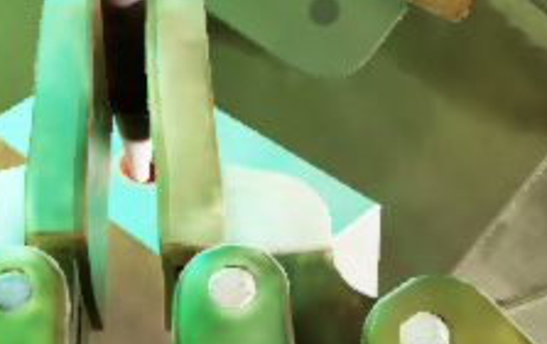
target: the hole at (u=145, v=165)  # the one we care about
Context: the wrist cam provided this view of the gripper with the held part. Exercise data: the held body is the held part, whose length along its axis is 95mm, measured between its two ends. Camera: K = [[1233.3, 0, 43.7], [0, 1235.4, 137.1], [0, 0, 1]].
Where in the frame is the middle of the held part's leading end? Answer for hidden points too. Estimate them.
(139, 177)
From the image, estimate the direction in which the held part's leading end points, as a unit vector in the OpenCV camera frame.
[0.13, 0.77, 0.62]
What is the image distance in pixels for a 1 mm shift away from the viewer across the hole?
4.3
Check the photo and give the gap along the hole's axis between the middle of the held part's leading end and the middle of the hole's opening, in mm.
6.8 mm
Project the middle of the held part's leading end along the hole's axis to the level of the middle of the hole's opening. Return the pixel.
(144, 211)
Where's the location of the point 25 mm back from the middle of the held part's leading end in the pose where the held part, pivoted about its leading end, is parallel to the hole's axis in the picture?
(123, 33)
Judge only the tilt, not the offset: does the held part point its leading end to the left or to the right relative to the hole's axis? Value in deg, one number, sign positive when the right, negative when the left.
-1
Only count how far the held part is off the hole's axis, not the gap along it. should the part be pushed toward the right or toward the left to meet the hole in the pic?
toward the right
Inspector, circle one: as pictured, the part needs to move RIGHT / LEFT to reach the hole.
Right
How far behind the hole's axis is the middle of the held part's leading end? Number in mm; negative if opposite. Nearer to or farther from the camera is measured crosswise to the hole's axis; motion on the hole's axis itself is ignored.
-10.1
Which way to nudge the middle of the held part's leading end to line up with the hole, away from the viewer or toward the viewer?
Away
